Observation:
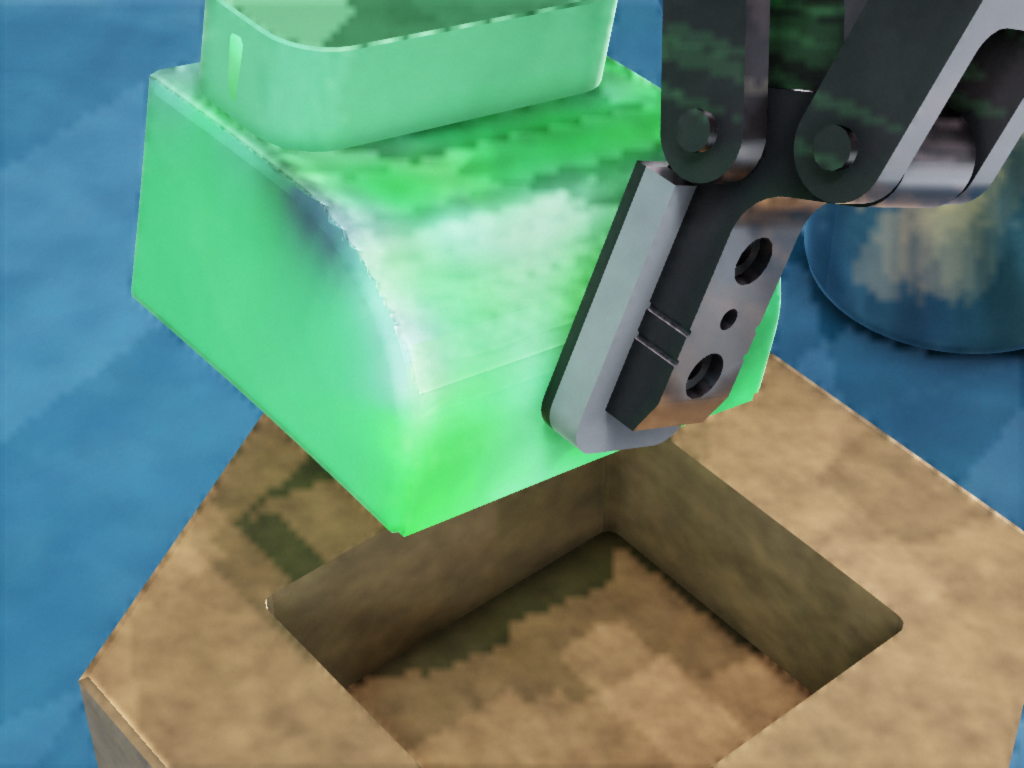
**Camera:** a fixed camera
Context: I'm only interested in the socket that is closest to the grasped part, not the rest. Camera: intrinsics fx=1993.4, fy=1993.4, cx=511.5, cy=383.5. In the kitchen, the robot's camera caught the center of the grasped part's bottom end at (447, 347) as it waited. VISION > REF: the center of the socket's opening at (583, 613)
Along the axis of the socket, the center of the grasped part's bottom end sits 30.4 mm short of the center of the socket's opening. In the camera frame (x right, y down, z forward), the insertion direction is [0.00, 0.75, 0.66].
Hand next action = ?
Tilt the grasped part's rear end 9° left and 8° toward the camera, pivoting on its bottom. Shift the grasped part 19.2 mm right and 22.9 mm toward the camera. Then slide it straight in.
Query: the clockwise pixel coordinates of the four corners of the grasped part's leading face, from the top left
(124, 297), (490, 200), (764, 397), (391, 541)
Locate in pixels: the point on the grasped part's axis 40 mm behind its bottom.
(490, 92)
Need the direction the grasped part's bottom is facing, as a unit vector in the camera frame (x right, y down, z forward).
[-0.16, 0.82, 0.55]
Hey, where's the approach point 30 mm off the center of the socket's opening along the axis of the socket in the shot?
(587, 461)
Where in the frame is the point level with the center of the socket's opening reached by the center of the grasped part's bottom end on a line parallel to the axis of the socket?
(452, 500)
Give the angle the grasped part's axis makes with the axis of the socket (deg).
12°
